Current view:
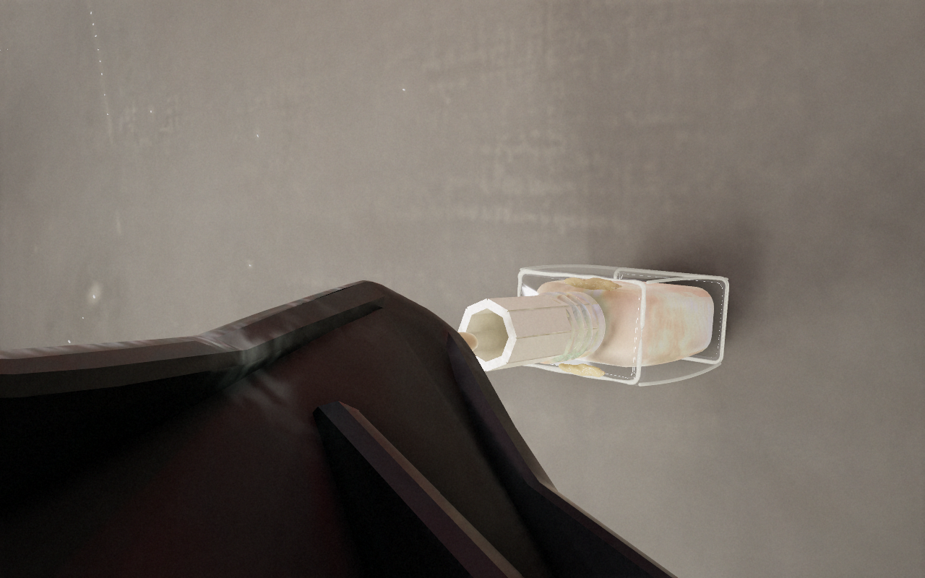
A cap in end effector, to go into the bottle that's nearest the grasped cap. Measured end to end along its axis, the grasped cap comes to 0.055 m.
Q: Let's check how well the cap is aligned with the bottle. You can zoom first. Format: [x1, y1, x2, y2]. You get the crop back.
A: [430, 300, 530, 400]
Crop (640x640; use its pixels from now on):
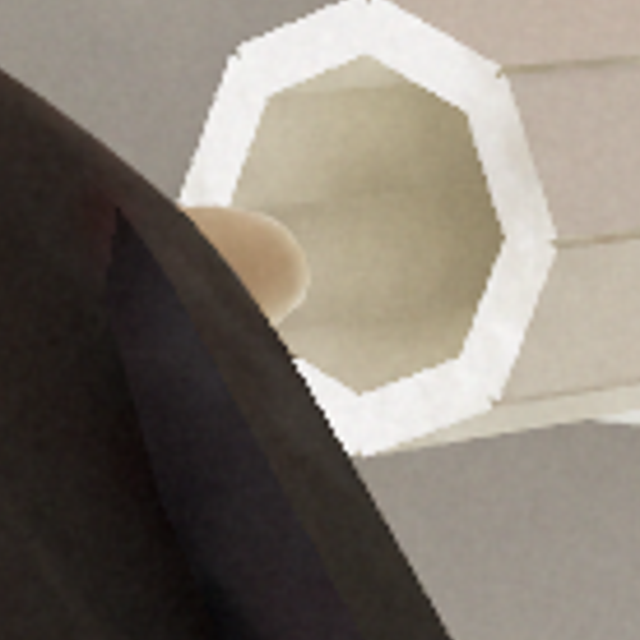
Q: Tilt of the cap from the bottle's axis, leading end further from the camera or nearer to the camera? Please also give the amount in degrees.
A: 19° further
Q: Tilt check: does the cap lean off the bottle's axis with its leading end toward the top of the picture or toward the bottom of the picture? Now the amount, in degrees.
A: 8° up
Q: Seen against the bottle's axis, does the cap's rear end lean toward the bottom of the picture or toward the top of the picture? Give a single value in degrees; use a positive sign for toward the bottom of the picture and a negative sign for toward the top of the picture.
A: 8
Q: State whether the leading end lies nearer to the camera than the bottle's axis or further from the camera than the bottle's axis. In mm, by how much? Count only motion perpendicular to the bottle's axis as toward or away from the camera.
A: 1 mm nearer
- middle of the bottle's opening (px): (364, 224)
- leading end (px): (247, 248)
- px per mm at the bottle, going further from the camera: 33.4
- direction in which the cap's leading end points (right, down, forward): [0.31, -0.13, 0.94]
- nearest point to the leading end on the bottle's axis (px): (229, 240)
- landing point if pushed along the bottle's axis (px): (382, 232)
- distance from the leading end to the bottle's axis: 1 mm
